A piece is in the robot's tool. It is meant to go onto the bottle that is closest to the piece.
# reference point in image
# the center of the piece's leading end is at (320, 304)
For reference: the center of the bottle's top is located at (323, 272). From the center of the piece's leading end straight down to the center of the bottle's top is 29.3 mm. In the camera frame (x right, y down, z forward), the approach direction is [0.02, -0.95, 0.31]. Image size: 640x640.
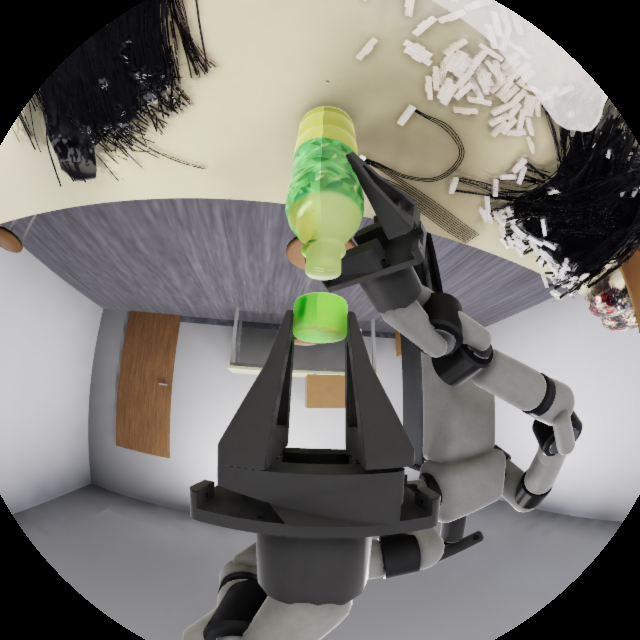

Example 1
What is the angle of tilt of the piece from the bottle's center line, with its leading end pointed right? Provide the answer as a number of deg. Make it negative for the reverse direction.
+1
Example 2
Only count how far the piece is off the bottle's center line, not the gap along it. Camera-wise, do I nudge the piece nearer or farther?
farther
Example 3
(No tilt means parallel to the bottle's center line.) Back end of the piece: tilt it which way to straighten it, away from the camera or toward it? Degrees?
Away from the camera, 4°
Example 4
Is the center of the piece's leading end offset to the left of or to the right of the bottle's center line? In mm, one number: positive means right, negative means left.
-1
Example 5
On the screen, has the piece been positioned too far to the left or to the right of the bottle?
It has been positioned too far to the left.
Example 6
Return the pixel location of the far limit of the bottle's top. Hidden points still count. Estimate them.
(322, 280)
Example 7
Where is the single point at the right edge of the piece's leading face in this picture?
(347, 305)
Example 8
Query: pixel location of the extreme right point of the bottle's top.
(341, 272)
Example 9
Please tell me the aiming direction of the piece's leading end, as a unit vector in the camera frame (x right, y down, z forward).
[0.03, -0.93, 0.37]
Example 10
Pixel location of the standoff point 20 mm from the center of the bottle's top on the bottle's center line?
(322, 300)
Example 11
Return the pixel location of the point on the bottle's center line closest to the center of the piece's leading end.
(322, 313)
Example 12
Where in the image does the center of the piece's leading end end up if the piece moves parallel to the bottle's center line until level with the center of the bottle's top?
(321, 259)
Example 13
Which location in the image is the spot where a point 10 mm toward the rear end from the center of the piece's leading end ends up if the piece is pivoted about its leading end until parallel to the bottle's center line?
(320, 321)
